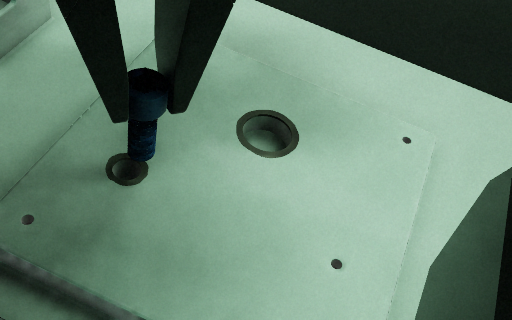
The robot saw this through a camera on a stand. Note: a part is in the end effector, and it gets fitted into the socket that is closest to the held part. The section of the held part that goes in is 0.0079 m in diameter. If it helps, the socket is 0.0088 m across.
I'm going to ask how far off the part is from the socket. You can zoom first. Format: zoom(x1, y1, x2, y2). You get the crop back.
zoom(50, 50, 200, 200)
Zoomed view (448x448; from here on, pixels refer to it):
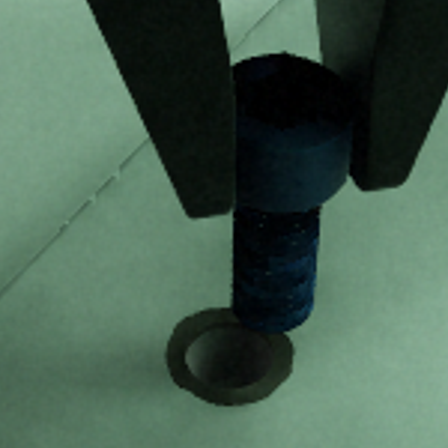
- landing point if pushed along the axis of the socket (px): (270, 358)
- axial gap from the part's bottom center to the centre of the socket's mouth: 8.3 mm
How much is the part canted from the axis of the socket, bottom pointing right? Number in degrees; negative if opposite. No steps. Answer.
-0.5
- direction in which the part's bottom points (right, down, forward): [-0.18, 0.63, 0.76]
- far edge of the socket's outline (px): (231, 321)
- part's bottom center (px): (272, 306)
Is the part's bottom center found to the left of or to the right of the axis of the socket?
right
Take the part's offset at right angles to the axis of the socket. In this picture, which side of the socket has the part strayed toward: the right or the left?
It has strayed toward the right.
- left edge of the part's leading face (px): (231, 304)
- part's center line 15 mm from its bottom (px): (277, 202)
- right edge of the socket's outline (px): (274, 355)
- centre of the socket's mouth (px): (230, 354)
